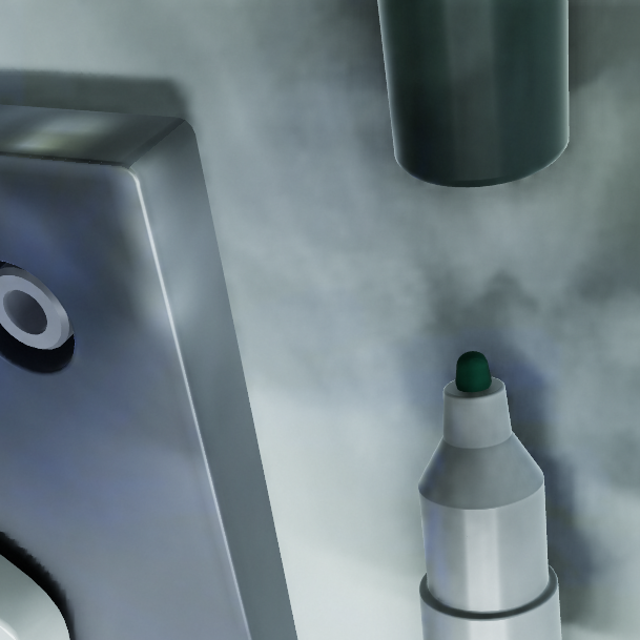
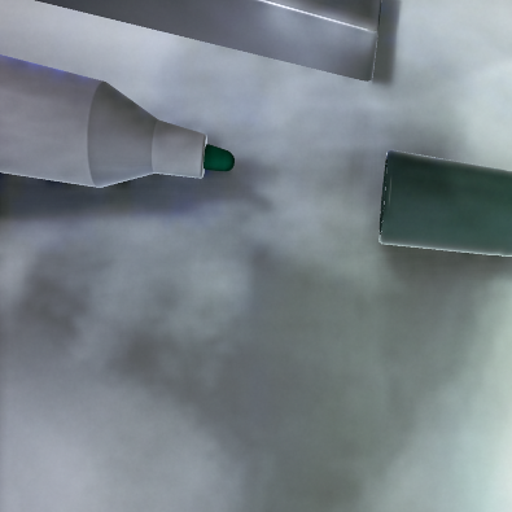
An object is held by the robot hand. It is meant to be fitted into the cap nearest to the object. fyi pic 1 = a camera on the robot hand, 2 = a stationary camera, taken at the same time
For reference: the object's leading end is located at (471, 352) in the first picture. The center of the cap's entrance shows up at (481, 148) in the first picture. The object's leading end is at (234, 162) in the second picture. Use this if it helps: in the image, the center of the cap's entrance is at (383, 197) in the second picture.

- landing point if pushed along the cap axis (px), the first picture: (457, 150)
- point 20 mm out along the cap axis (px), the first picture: (490, 321)
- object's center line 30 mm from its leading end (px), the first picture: (487, 581)

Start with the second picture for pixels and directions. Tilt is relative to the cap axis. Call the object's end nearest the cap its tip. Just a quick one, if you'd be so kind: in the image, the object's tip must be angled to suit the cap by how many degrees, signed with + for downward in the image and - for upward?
-3.7°
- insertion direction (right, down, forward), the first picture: [-0.14, -0.73, -0.67]
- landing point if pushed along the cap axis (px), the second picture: (384, 184)
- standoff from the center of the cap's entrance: 24.0 mm
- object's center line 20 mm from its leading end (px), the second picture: (64, 127)

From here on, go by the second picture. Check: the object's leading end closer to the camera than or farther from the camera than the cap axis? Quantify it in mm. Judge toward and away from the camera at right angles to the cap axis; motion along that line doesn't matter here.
farther, 0.7 mm

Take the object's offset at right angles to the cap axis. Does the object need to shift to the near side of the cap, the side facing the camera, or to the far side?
near
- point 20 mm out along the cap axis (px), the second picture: (260, 180)

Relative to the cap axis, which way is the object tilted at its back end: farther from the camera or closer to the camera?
closer

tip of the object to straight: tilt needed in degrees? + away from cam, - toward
-14.0°
